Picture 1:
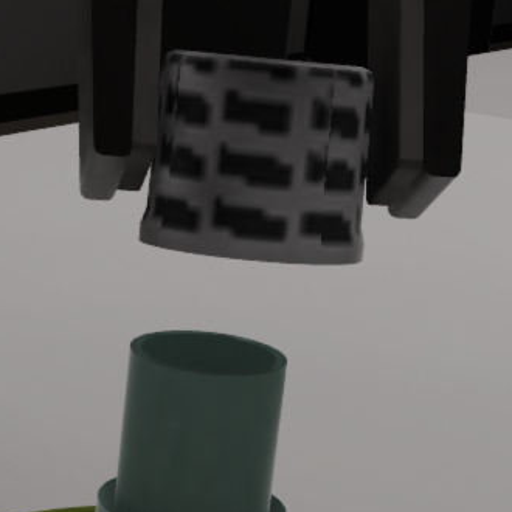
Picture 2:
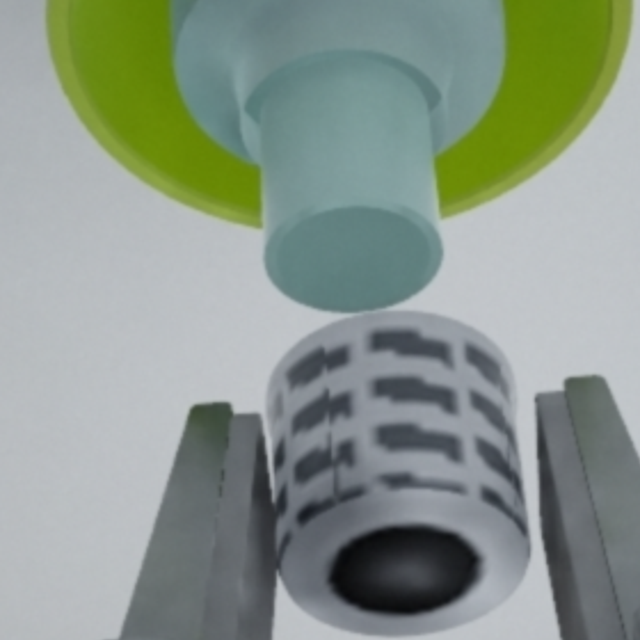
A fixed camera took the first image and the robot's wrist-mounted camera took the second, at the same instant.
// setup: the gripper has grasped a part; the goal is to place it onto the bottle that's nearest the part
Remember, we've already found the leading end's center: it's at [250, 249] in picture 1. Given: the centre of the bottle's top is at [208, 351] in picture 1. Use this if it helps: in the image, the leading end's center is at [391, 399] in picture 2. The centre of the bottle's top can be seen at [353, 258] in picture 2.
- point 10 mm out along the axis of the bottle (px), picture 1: [216, 275]
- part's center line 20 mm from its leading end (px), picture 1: [266, 85]
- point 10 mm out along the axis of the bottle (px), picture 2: [358, 329]
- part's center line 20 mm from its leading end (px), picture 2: [402, 546]
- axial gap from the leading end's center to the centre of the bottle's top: 15 mm
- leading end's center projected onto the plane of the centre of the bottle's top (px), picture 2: [383, 291]
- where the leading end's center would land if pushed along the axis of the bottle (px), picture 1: [237, 367]
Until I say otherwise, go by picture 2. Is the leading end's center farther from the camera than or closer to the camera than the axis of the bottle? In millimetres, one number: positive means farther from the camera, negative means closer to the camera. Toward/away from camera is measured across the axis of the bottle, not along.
6
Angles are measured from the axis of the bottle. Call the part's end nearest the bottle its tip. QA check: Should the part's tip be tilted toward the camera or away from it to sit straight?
The tip should be tilted 7° toward the camera.
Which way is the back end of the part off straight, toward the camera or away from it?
Toward the camera, by 7°.
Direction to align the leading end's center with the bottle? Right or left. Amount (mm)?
left, 3 mm
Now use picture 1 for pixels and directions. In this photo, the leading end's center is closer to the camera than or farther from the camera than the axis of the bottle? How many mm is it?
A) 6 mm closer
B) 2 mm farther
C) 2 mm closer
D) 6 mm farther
A
